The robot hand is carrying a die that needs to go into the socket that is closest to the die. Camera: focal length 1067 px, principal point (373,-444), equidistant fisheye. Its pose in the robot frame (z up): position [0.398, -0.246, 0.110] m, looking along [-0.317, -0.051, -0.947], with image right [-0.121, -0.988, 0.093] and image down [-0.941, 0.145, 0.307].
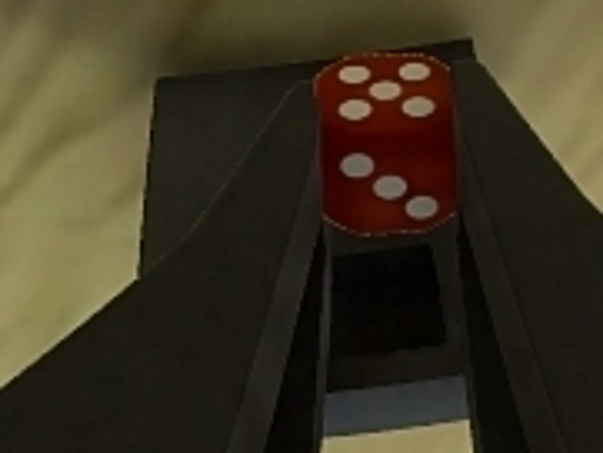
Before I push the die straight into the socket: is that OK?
Not yet. Tilt the die's tail end 7° to the left and 10° nearer to the camera, pivoting on its leading end. Twist it 3° anticlockwise, as seen from its tail end. Shift the die 4.0 mm to the left and 2.5 mm nearer to the camera. Then push it straight in.
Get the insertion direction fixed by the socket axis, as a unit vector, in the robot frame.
[-1.00, 0.00, 0.00]
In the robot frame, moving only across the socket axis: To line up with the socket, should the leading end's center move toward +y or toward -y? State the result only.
+y
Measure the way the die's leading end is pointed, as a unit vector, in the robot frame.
[-0.98, 0.11, 0.18]
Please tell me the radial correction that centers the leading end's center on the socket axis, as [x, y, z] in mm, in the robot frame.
[0.0, 3.8, 2.8]
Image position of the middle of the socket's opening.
(375,301)
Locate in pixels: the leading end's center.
(388,192)
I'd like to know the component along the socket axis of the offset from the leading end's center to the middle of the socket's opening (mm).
17.2 mm
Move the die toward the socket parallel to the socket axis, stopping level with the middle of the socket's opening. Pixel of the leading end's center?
(405,277)
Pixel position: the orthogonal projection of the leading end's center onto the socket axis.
(354,218)
